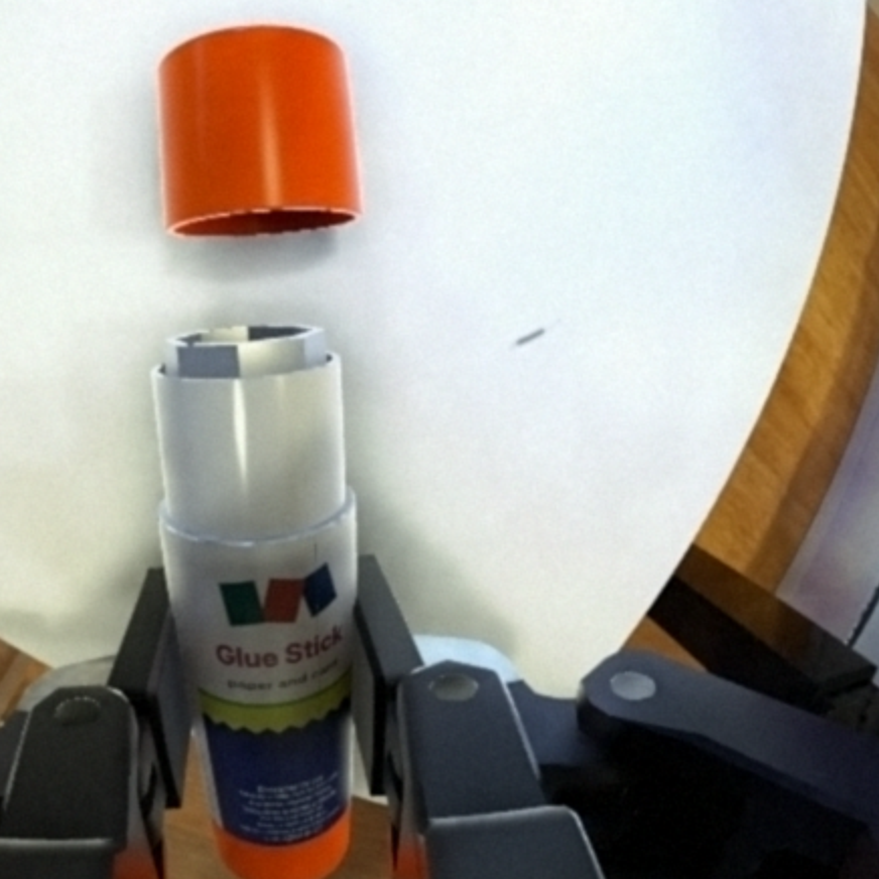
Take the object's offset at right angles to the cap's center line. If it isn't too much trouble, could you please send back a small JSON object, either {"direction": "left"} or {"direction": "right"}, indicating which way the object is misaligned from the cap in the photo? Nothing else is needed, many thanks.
{"direction": "left"}
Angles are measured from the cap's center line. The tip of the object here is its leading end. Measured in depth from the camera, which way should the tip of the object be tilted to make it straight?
Away from the camera
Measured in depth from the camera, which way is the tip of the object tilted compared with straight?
Toward the camera
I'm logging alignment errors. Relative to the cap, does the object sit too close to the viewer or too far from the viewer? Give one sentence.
It sits too close to the viewer.
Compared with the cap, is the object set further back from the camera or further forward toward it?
Further forward
